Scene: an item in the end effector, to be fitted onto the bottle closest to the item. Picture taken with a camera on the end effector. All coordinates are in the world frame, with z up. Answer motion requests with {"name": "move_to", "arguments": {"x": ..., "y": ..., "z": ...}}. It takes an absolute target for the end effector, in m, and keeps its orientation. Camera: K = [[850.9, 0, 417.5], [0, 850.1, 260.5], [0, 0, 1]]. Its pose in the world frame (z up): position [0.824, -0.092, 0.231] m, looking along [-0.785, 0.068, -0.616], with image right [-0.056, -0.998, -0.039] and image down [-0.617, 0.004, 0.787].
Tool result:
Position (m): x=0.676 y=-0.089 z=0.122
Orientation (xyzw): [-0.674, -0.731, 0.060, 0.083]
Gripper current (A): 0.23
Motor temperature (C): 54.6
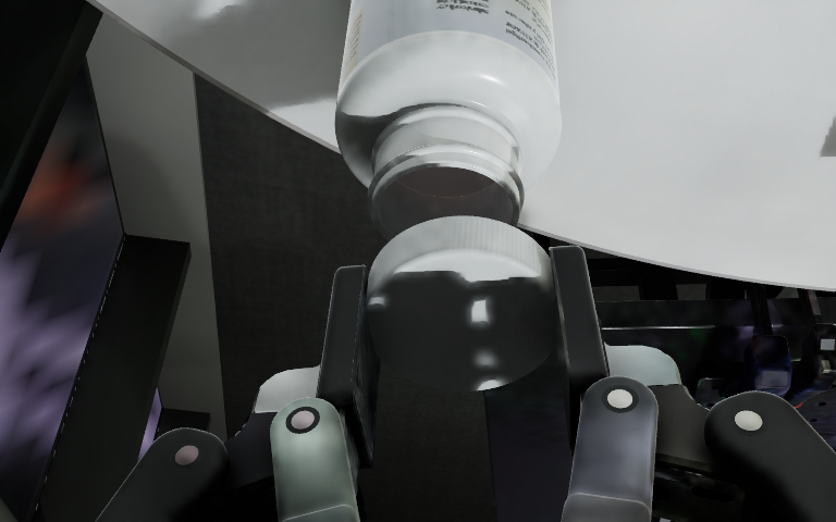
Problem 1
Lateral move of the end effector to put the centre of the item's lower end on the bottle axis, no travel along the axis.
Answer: {"name": "move_to", "arguments": {"x": 0.673, "y": -0.085, "z": 0.122}}
